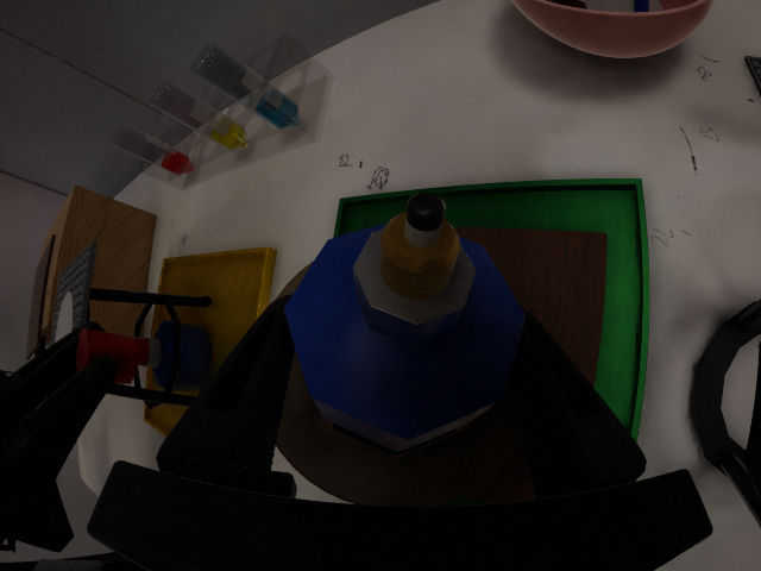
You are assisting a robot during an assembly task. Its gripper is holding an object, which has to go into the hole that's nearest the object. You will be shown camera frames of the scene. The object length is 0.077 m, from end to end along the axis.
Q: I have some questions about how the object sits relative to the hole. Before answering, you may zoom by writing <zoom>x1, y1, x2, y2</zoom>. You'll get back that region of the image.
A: <zoom>220, 160, 590, 530</zoom>
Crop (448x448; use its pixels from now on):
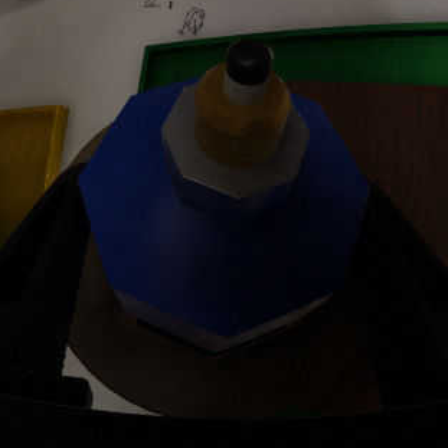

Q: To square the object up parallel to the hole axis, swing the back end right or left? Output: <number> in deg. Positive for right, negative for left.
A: 0

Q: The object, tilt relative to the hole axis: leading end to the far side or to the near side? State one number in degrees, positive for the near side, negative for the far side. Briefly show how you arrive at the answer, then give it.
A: Leading end at (217, 235)
50 mm back along its center line: (234, 146)
If it were straight, that would be at (230, 162)
The difference has a component of 16.9 px to the far side
At about 4.61 px/mm, that's 16.9 / 4.61 = 3.7 mm
Its back end leans asin(3.7 / 50) = 4° that way, so its leading end points to the near side
Final answer: 4

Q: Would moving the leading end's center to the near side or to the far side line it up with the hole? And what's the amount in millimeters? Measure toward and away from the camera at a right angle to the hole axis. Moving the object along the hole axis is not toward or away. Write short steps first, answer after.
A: Leading end at (217, 235), hole at (216, 240)
Gap along the axis ≈ 3.7 mm
Pushed straight in, it lands at (216, 238)
Its miss has a component of 2.1 px to the far side
Scale that way ≈ 3.17 px/mm
Offset = 2.1 / 3.17 = 0.7 mm
Final answer: Near side, 0.7 mm
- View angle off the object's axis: 21 degrees
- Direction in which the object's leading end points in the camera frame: [-0.02, 0.51, 0.86]
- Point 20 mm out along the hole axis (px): (220, 220)
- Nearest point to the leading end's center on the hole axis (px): (217, 237)
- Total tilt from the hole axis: 4 degrees
